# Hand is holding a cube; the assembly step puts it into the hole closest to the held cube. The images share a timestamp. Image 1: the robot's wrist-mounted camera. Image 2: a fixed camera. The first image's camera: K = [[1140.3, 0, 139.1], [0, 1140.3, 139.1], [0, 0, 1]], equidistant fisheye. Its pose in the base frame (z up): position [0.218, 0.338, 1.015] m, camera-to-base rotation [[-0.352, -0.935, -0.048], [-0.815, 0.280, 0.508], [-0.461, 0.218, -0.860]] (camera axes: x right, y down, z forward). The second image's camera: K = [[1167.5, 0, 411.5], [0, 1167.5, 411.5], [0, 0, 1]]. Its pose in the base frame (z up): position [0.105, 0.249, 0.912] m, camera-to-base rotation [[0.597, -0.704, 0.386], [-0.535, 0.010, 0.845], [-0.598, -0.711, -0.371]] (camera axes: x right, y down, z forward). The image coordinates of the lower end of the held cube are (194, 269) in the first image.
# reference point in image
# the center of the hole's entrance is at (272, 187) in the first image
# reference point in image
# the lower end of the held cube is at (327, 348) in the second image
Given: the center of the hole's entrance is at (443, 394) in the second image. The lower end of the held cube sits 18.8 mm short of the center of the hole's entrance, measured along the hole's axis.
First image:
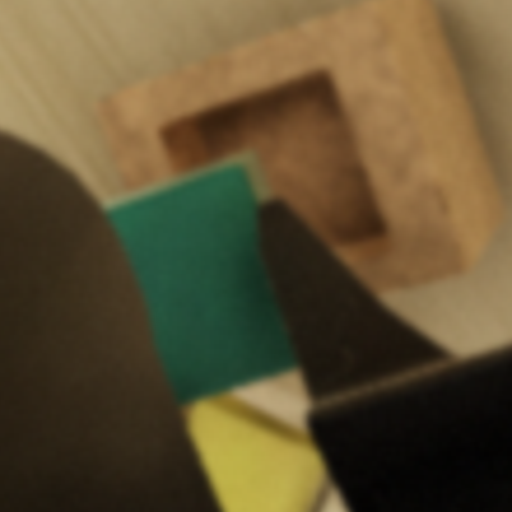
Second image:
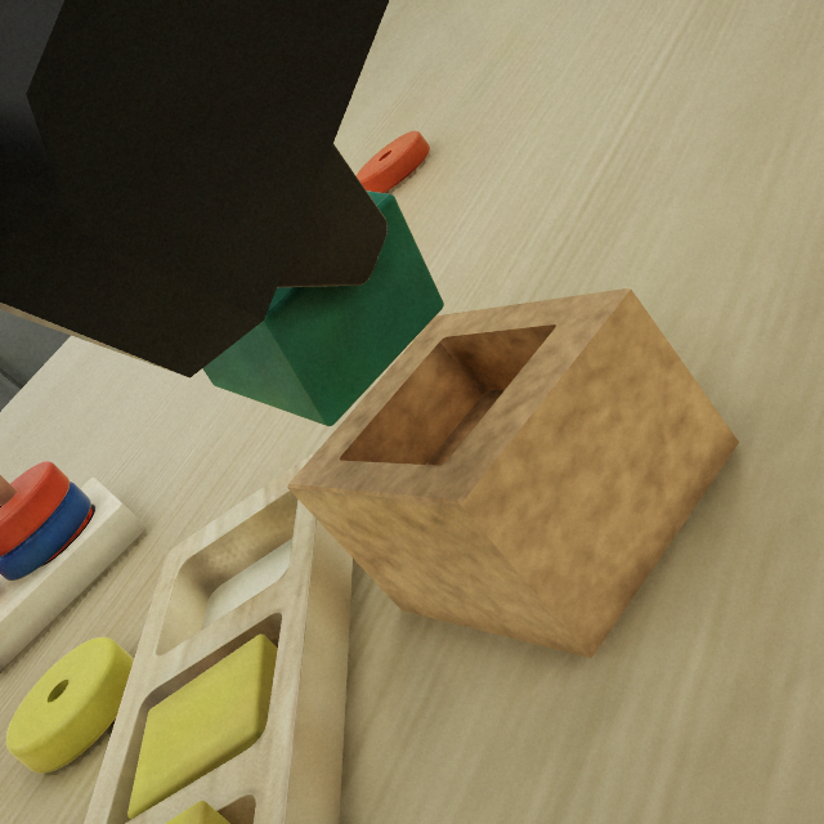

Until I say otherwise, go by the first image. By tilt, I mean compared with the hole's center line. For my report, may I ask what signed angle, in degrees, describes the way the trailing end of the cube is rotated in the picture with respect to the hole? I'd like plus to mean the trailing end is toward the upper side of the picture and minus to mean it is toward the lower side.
+9°

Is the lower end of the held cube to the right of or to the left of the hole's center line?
left

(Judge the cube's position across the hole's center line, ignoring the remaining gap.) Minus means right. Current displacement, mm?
6.4 mm

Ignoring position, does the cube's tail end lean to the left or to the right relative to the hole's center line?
right

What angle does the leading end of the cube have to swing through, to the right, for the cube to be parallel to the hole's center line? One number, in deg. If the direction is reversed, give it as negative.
17

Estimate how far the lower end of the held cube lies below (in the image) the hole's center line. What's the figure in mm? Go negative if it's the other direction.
10.4

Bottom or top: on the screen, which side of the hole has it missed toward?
bottom
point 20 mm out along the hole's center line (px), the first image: (228, 218)
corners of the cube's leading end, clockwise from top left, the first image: (71, 213), (255, 147), (319, 325), (135, 384)
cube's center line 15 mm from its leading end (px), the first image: (181, 287)
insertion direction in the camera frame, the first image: [0.46, -0.22, 0.86]
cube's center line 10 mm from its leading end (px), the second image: (304, 306)
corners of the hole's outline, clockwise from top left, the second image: (443, 337), (558, 324), (443, 465), (337, 460)
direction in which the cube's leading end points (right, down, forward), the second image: [0.37, 0.70, 0.61]
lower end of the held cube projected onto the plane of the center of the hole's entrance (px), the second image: (391, 422)
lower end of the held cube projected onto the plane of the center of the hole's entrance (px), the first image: (237, 237)
